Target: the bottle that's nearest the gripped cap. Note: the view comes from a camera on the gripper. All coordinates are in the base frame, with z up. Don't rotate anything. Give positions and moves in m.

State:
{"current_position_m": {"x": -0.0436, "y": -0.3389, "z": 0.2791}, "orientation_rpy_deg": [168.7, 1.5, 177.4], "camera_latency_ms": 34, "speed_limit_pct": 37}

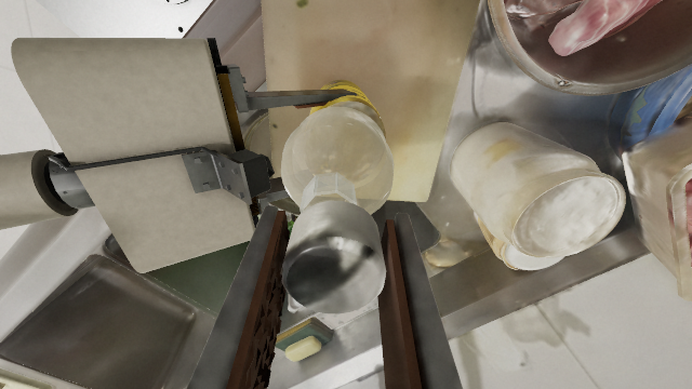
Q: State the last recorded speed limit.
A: 37%
